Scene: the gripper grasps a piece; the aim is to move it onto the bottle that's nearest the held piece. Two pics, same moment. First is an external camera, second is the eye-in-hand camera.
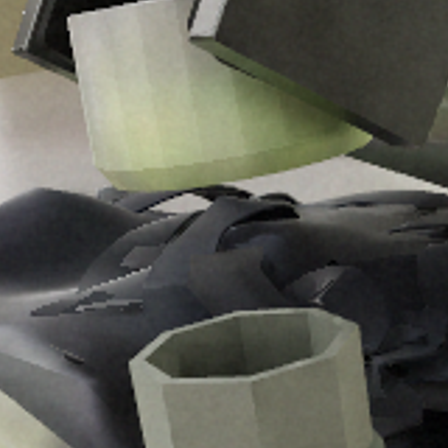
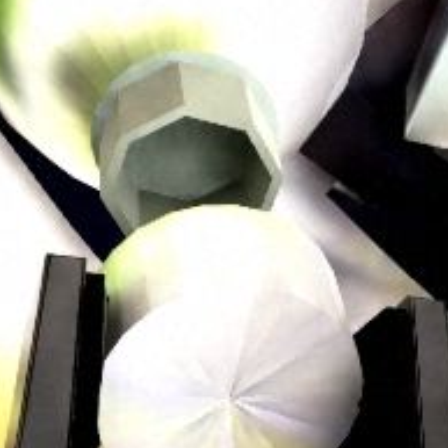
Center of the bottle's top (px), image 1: (243, 342)
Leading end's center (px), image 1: (242, 159)
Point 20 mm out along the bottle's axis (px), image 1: (212, 146)
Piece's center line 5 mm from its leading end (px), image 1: (233, 108)
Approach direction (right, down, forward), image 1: [0.15, 0.93, 0.35]
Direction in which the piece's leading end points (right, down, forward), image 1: [0.18, 0.93, 0.32]
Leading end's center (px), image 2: (209, 301)
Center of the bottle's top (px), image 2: (191, 186)
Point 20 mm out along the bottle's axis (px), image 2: (203, 281)
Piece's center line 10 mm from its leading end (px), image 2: (221, 358)
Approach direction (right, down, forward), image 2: [-0.04, -0.39, 0.92]
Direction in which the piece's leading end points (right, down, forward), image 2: [-0.09, -0.39, 0.92]
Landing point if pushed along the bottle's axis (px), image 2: (198, 215)
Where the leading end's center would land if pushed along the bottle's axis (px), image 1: (267, 328)

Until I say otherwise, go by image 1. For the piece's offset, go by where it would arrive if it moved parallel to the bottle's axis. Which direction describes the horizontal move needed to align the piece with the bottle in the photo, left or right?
Left

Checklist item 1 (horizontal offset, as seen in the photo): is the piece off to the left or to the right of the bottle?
Right

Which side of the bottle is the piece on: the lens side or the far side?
the far side

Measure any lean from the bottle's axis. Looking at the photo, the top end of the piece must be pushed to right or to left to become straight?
right

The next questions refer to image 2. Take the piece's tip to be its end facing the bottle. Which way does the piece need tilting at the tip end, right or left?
Right
